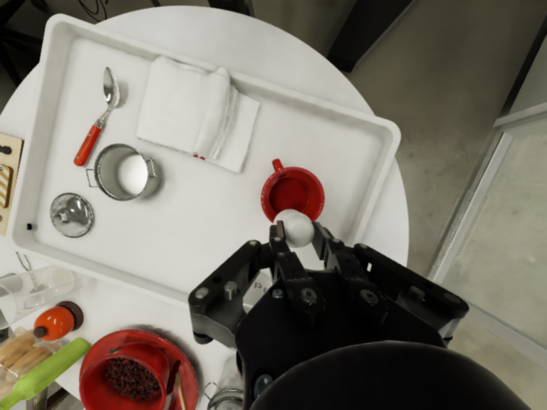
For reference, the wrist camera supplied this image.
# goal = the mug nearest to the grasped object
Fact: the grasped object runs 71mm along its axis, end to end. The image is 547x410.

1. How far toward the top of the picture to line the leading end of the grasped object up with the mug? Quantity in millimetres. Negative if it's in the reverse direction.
36
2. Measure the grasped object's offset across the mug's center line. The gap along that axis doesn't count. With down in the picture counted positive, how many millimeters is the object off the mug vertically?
36 mm
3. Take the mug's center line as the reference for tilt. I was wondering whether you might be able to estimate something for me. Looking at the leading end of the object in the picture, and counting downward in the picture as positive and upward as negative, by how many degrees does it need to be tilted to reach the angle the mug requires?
-7.2°
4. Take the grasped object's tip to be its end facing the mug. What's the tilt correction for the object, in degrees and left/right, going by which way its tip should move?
4.8° right
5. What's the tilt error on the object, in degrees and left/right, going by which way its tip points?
4.8° left
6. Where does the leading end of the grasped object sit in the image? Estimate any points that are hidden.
(289, 226)
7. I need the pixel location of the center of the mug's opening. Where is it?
(292, 199)
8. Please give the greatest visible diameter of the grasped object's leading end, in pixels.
34
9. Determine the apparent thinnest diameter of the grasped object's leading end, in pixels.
33
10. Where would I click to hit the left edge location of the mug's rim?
(263, 198)
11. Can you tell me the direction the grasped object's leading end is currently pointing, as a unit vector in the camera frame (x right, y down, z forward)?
[-0.04, 0.05, 1.00]
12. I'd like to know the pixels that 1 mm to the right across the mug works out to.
0.7
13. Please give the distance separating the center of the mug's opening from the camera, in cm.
23.0 cm
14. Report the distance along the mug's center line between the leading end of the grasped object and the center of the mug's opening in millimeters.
Unclear when looking along the axis: roughly 0 to 22 mm. A look from the side would settle it.
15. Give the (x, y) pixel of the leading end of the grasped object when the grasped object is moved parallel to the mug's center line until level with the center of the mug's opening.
(289, 223)
